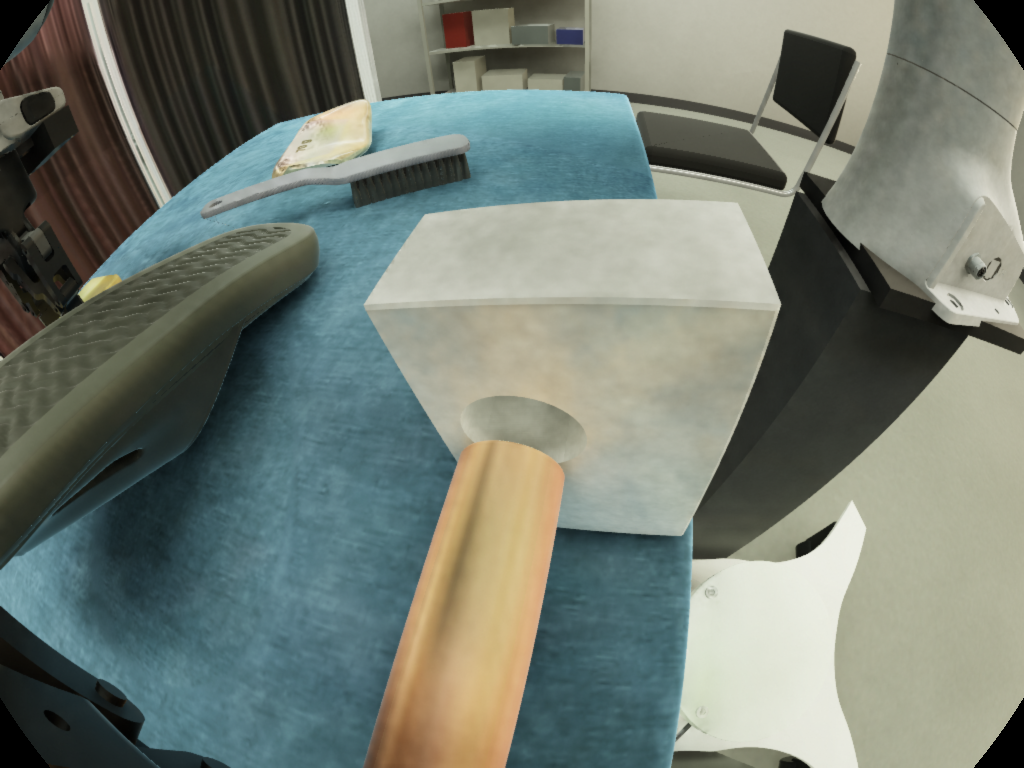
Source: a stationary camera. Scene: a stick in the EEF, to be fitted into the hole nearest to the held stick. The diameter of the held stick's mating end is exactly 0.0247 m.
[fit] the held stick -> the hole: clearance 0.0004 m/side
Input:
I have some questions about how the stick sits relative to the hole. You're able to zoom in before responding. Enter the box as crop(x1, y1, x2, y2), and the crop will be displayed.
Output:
crop(270, 278, 760, 768)
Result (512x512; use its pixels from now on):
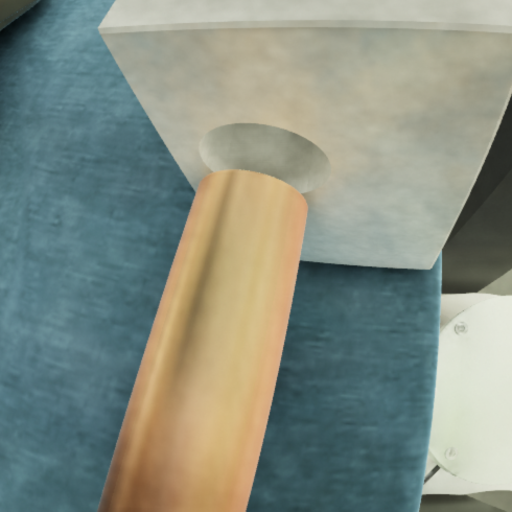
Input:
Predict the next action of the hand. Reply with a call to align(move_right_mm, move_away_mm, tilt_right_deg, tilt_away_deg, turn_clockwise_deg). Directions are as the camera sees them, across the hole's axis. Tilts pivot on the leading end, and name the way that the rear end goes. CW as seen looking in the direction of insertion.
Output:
align(0.6, -14.8, 1, 2, 0)
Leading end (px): (253, 198)
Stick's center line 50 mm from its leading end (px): (193, 429)
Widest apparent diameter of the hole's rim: 135 px
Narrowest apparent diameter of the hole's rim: 67 px
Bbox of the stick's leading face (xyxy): [199, 167, 308, 223]
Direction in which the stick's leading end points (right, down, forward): [0.21, -0.76, 0.61]
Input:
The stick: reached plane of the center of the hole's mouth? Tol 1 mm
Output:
Yes
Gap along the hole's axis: 0.8 mm
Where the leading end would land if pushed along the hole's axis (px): (253, 195)
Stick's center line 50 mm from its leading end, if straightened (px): (198, 429)
